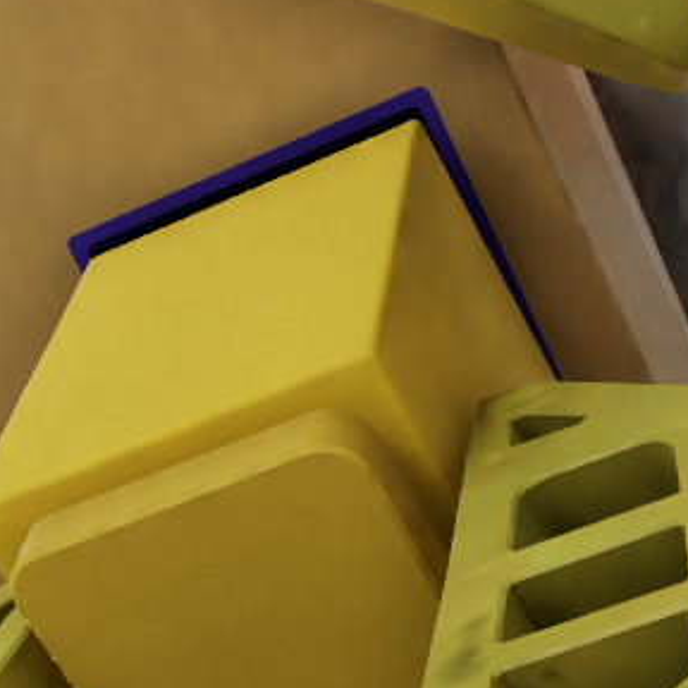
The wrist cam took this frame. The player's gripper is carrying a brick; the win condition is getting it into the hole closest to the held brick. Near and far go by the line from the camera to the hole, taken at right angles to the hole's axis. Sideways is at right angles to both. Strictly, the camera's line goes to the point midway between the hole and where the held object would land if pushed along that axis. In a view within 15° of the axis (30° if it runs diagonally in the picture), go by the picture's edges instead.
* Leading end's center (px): (335, 342)
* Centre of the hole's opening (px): (327, 343)
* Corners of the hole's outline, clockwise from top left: (84, 247), (417, 104), (573, 439), (245, 562)
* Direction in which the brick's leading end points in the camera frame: [0.10, -0.43, 0.90]
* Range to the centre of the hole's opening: 17.0 cm
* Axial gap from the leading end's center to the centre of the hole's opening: 3.0 mm
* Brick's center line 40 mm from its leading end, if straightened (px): (235, 546)
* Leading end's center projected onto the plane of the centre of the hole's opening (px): (341, 330)
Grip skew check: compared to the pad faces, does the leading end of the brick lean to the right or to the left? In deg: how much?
Right, 1 degree
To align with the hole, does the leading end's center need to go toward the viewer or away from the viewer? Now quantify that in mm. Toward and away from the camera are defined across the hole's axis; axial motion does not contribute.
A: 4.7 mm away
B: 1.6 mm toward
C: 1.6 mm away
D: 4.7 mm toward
C
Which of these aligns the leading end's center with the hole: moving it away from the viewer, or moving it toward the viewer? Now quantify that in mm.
Away, 1.6 mm
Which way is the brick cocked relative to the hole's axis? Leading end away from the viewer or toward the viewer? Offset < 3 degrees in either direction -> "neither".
Toward
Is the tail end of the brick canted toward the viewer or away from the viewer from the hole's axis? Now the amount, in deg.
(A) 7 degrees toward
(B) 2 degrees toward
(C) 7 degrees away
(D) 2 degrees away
C
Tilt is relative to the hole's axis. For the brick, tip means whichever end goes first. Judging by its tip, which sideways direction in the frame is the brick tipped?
Left
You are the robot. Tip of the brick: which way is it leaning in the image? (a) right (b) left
b
